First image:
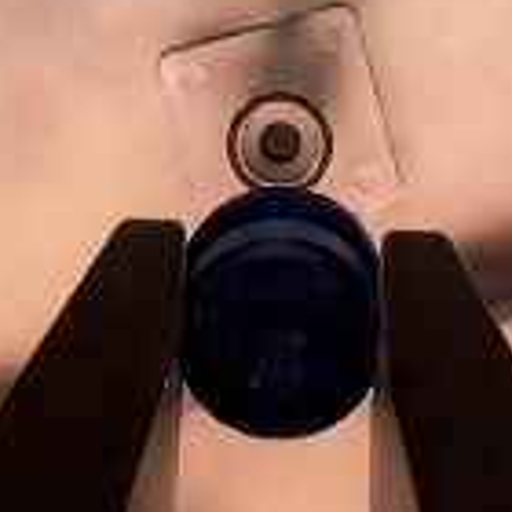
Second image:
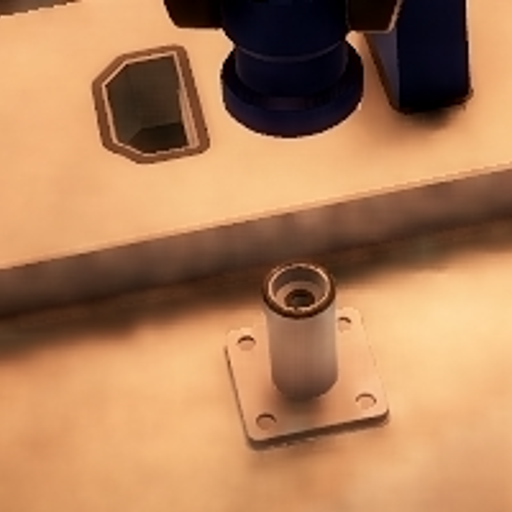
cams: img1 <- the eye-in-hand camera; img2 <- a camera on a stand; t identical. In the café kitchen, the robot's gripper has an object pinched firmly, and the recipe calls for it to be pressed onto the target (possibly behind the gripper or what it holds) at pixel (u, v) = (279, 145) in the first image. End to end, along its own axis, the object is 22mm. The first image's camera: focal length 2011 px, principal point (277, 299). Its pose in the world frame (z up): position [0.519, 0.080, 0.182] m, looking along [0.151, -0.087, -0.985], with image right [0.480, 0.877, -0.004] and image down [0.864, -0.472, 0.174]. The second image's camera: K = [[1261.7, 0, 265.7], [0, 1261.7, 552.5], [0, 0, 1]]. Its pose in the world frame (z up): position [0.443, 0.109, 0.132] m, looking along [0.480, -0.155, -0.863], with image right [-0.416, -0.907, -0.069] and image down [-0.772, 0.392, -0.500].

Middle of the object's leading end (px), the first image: (281, 286)
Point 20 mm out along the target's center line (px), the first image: (278, 174)
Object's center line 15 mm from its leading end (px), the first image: (279, 342)
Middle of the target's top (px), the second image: (299, 287)
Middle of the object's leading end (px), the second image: (292, 95)
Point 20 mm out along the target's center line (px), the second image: (289, 149)
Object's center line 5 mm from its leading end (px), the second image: (290, 51)
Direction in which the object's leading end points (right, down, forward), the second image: [0.06, 0.56, 0.83]
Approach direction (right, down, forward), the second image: [0.07, 0.50, 0.86]
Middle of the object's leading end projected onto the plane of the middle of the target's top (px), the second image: (301, 235)
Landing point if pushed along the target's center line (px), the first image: (281, 244)
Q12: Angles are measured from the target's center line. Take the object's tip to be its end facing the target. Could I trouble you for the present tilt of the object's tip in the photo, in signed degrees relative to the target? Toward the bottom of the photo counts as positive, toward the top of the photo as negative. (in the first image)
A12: -4°
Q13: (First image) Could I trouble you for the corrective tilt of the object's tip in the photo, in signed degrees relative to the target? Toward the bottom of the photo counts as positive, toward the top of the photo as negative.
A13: +4°
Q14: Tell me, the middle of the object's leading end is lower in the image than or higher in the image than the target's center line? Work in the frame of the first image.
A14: Lower
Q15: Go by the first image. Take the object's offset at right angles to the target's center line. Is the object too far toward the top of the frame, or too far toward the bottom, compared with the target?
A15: Too far toward the bottom
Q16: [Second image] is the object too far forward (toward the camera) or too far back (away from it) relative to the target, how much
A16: too far back, 7.8 mm
